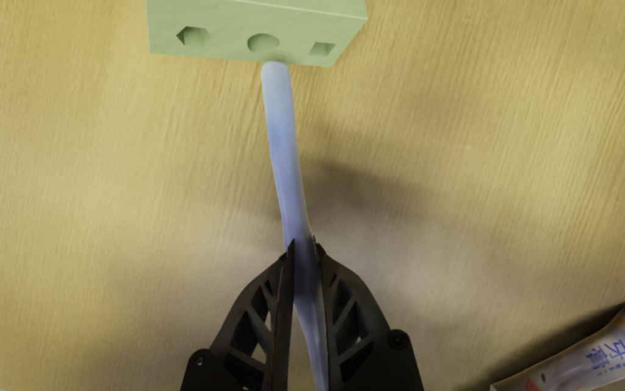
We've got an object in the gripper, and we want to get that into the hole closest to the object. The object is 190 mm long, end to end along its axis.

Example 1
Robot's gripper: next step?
Shift the object 4 mm left and 6 mm away from the camera. Then slide it straight in.
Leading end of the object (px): (273, 65)
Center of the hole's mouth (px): (262, 43)
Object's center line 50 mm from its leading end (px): (286, 160)
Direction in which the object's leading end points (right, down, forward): [-0.14, -0.97, 0.18]
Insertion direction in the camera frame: [-0.15, -0.97, 0.17]
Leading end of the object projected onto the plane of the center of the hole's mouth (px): (269, 36)
